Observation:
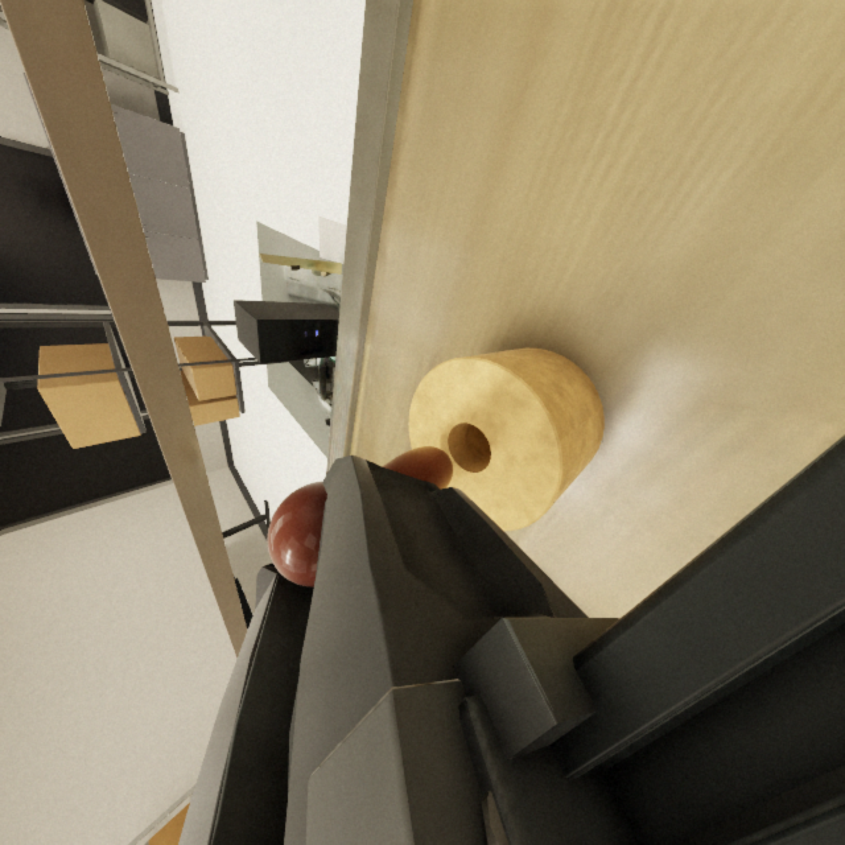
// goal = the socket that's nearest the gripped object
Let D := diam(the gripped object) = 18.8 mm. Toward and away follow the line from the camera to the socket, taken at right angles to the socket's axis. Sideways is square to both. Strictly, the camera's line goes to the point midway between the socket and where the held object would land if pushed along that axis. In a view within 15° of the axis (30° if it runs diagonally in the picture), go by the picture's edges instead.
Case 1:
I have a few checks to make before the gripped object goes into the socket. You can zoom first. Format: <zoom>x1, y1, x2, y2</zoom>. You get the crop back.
<zoom>350, 350, 530, 530</zoom>
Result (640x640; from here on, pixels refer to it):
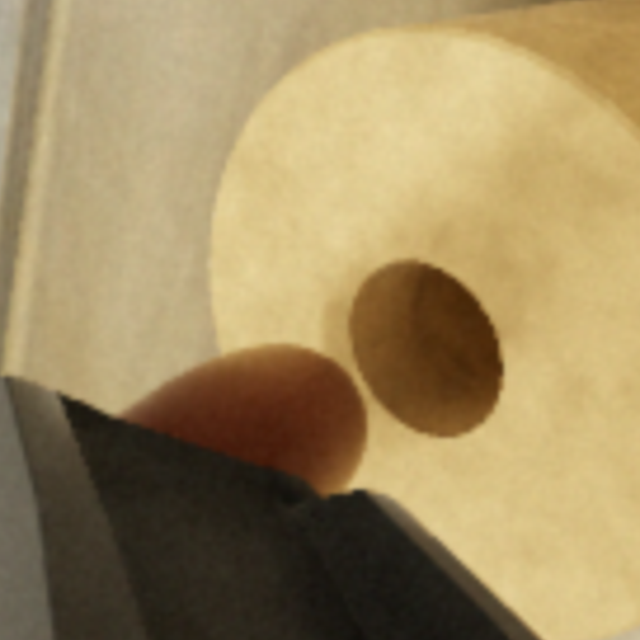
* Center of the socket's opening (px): (421,350)
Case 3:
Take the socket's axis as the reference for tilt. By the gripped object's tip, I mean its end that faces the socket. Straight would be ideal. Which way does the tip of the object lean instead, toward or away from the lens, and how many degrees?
Away from the lens, 27.4°
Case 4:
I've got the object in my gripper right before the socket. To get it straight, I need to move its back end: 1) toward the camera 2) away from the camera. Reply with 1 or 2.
2
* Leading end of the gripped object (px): (298,419)
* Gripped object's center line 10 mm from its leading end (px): (266,437)
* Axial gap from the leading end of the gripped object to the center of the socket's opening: 0.010 m
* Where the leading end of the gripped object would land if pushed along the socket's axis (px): (355,389)
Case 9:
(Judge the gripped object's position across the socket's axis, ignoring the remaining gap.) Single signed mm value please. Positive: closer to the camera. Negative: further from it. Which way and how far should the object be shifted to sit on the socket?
12
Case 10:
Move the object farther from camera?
No
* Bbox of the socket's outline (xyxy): [350, 260, 503, 437]
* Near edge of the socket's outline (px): (487,315)
